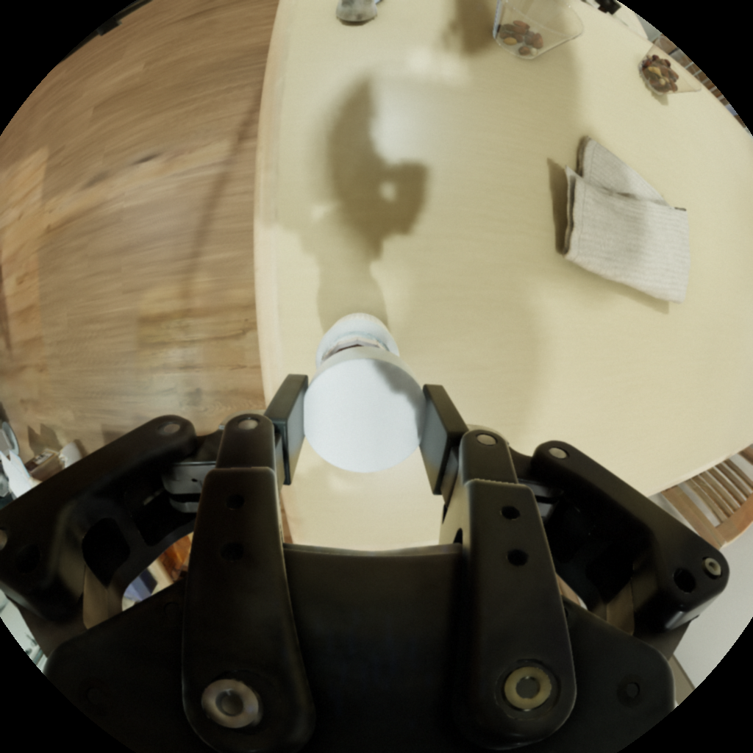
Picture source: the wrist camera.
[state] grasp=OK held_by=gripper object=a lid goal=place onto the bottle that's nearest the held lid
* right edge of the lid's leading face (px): x=420, y=403
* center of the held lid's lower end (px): x=364, y=401
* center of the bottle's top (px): x=357, y=379
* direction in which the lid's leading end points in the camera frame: [-0.03, -0.32, 0.95]
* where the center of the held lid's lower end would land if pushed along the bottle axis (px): x=364, y=379
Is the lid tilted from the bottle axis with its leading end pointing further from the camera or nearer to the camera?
nearer
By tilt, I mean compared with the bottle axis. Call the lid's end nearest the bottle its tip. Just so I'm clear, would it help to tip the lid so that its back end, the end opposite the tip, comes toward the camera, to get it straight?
Yes
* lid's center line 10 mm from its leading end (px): x=364, y=412
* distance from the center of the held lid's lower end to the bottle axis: 3.2 mm
